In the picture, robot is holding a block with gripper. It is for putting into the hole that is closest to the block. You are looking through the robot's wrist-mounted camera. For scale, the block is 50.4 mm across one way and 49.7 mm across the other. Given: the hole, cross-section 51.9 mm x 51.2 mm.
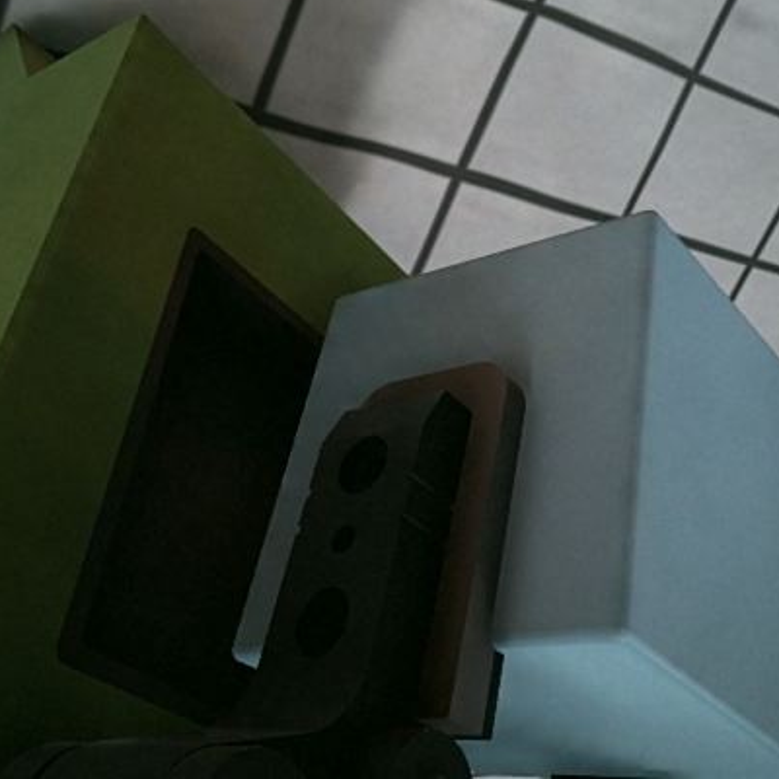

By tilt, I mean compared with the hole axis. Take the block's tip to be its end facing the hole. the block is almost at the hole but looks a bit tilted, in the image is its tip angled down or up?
its tip is angled up.
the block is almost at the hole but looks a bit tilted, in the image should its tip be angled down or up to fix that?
its tip should be angled down.
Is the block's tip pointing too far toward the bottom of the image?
No
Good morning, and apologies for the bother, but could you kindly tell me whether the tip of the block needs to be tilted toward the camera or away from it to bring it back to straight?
Toward
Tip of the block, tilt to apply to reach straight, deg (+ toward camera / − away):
7°
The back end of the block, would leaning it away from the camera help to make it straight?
Yes
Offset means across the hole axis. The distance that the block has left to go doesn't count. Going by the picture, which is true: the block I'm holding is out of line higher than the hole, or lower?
lower
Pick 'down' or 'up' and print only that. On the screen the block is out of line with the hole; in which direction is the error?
down
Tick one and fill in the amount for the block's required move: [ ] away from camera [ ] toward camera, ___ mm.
Toward camera, 17.6 mm
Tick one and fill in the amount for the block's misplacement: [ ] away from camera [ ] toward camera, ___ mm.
Away from camera, 17.6 mm
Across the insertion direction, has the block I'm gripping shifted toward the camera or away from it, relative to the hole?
It has shifted away from the camera.
